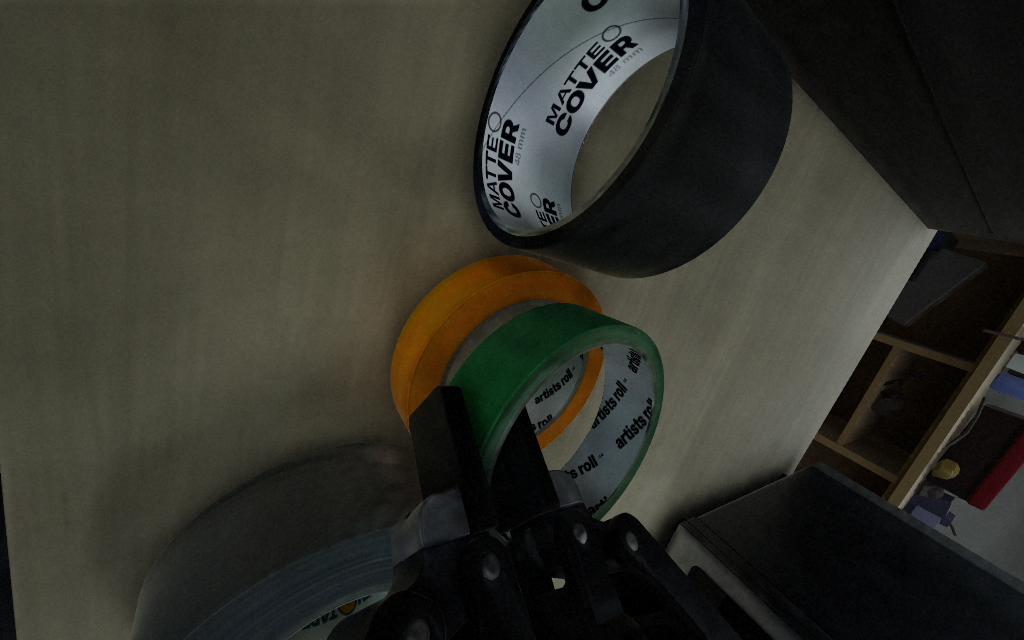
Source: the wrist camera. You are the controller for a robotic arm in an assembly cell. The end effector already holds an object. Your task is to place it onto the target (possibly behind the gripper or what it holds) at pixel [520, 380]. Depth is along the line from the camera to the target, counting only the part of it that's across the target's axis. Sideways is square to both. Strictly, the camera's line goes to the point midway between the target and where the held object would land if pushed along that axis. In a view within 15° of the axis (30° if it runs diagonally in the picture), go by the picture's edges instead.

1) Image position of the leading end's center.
[536, 414]

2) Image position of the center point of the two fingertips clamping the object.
[467, 402]

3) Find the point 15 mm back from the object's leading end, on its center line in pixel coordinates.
[562, 434]

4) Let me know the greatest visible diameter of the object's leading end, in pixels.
240

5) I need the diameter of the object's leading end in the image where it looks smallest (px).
151

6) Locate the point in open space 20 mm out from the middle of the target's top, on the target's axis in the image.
[545, 404]

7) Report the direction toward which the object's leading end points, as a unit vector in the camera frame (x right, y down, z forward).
[-0.58, -0.31, 0.75]

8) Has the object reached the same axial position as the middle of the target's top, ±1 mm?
no

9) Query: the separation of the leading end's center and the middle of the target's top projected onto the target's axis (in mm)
28.6

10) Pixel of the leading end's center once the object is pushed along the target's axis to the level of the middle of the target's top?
[500, 377]

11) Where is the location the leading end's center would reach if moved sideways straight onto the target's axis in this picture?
[557, 416]

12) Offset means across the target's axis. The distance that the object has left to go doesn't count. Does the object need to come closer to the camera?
No.

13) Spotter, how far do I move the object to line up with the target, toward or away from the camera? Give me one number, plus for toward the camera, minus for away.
-11.0 mm

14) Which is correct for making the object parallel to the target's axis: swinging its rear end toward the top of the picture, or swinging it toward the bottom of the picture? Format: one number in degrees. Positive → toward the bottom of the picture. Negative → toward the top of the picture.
6

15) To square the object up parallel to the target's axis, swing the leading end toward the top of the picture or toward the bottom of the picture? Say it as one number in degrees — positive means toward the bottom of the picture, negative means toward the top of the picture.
-6

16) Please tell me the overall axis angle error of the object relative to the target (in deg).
6

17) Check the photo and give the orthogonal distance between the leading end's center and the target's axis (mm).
12.2
